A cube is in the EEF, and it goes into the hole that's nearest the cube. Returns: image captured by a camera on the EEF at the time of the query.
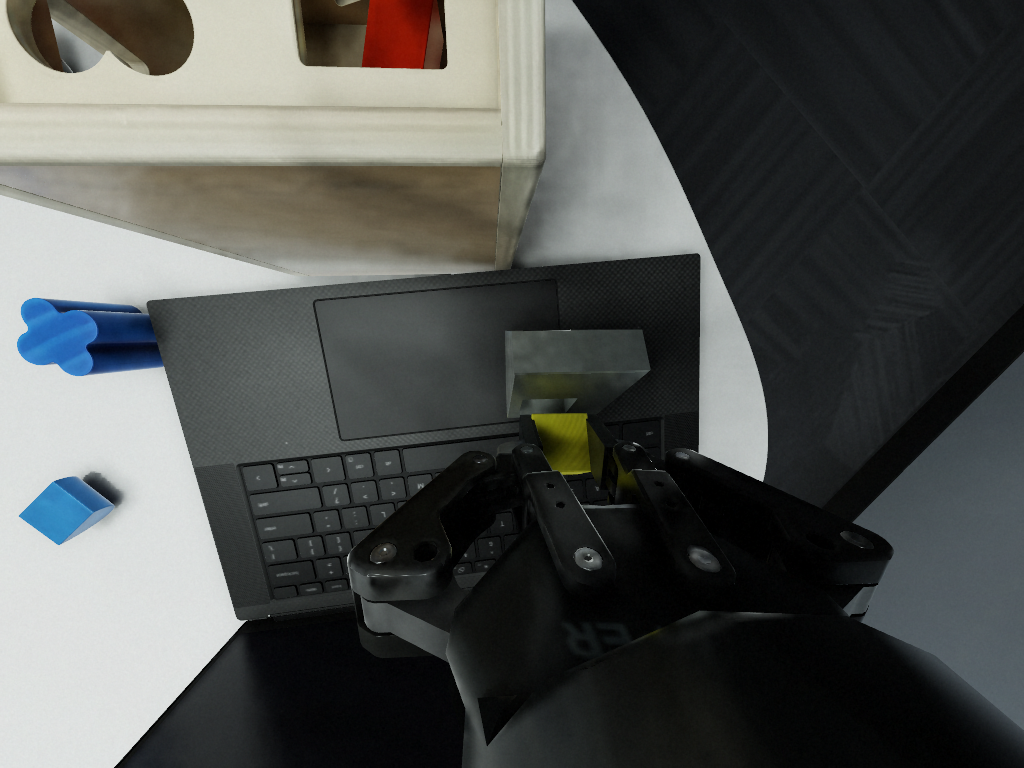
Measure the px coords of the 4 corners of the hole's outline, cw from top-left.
x=522, y=399, x=577, y=398, x=565, y=413, x=518, y=414
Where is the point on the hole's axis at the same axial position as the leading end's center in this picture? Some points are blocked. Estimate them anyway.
x=547, y=421
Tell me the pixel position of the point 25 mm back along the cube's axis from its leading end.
x=557, y=465
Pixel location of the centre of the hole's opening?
x=545, y=407
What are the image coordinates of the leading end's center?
x=554, y=419
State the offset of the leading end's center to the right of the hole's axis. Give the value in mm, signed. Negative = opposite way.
+4.3
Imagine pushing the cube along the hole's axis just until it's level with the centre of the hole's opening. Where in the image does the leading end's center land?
x=553, y=404
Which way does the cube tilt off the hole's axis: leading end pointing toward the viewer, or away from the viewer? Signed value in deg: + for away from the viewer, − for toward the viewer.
-1.3
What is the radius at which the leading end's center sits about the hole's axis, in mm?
6.7 mm
